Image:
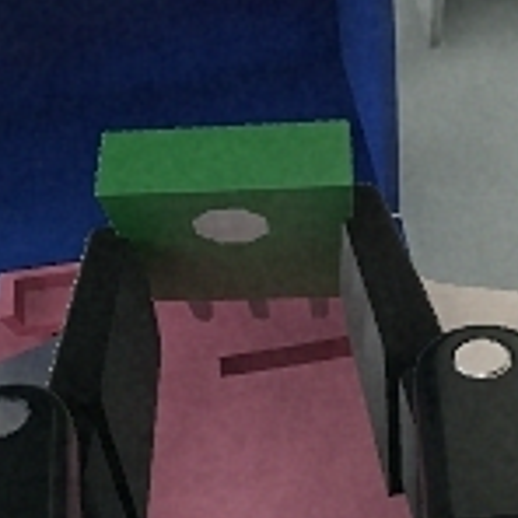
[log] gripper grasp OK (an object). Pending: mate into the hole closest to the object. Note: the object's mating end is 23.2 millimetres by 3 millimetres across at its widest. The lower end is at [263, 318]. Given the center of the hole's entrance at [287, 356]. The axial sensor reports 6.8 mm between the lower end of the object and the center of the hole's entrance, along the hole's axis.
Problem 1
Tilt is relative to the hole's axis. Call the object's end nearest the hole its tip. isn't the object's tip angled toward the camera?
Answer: no
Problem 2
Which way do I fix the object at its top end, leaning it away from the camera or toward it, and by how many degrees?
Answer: Away from the camera, 2°
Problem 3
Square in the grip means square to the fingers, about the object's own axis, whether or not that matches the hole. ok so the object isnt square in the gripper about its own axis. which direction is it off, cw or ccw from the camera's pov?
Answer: cw
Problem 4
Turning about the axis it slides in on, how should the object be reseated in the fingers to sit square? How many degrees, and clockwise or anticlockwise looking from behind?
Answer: 7 degrees anticlockwise
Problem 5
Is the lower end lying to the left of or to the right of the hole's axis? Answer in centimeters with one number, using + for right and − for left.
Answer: -0.23
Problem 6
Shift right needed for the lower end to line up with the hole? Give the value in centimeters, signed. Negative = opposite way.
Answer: +0.23
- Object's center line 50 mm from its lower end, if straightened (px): [217, 165]
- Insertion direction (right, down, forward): [0.17, 0.58, 0.79]
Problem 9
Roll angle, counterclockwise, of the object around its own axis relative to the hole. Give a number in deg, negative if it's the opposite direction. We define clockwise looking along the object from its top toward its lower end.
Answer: -8
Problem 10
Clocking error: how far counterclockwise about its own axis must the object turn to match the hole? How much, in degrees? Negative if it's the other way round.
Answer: +8
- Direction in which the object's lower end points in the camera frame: [0.15, 0.56, 0.81]
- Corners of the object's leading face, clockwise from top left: [202, 314], [325, 311], [325, 321], [202, 324]
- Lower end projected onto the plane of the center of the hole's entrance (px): [267, 331]
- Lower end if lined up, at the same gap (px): [284, 344]
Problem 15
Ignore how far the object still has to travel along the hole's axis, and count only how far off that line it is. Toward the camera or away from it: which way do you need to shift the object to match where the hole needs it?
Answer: Toward
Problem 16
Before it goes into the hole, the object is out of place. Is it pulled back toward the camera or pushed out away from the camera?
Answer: Pushed out
